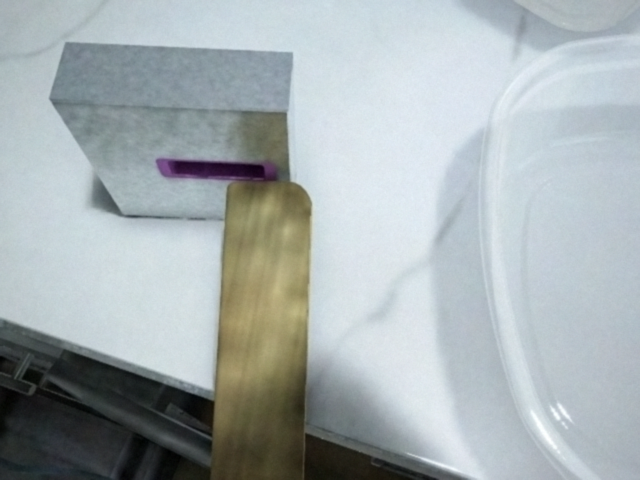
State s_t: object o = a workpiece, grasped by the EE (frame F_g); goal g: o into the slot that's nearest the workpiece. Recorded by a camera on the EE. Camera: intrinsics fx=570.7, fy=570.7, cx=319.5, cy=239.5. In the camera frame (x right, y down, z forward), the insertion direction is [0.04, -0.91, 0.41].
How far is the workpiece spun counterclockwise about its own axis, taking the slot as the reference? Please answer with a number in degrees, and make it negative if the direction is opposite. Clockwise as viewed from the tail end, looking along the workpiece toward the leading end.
-4
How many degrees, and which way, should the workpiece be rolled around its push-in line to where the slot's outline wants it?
4° counterclockwise.
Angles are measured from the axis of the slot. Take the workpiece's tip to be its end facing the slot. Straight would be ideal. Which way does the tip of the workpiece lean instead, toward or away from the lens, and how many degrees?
Away from the lens, 5°
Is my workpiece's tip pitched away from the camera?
Yes.
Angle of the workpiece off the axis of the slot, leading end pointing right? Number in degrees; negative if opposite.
0
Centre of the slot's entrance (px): (217, 170)
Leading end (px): (271, 184)
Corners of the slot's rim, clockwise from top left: (166, 160), (263, 164), (265, 180), (172, 175)
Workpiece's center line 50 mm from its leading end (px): (262, 321)
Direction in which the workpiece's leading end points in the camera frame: [0.01, -0.87, 0.49]
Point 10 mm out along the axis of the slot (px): (213, 196)
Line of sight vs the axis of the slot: 60 degrees
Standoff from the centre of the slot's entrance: 1.8 mm
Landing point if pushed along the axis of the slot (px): (271, 179)
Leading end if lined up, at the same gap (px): (216, 175)
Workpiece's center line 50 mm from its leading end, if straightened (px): (259, 326)
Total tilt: 5 degrees
